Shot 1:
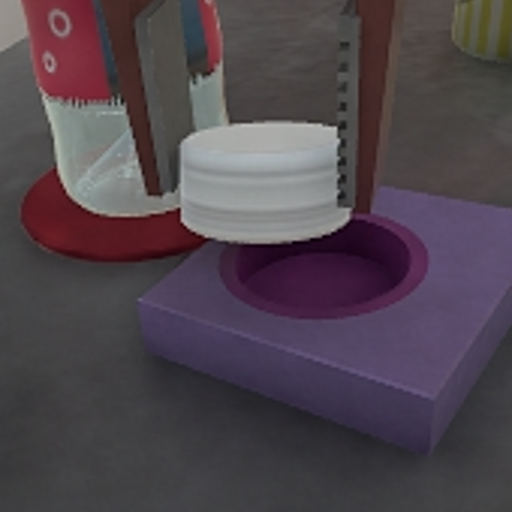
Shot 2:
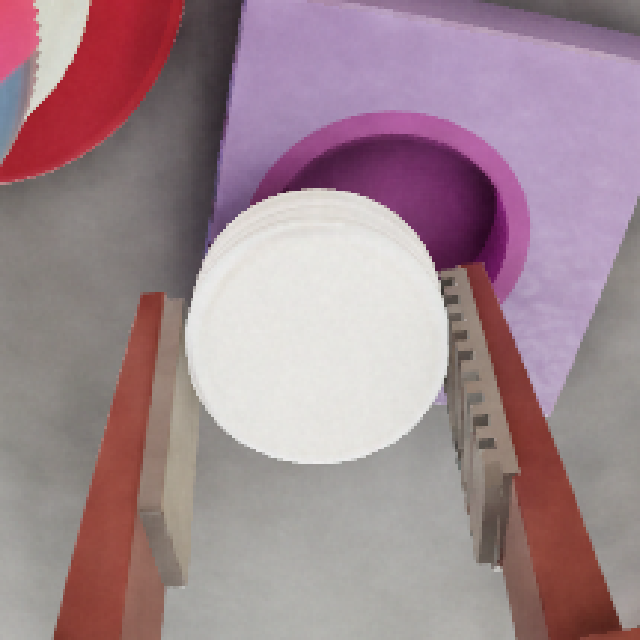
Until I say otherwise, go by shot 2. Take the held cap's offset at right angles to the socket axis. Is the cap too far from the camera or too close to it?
Too far from the camera, by 2.7 mm.
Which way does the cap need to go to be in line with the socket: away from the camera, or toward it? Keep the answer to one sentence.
It needs to go toward the camera.
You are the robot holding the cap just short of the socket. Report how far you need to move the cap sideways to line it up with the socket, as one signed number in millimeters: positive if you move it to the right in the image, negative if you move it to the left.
+12.7 mm
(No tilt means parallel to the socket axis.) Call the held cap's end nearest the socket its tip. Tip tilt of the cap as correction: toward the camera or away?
As correction, the tip should be tilted 13° toward the camera.
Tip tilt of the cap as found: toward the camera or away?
As found, the tip is tilted 13° away from the camera.
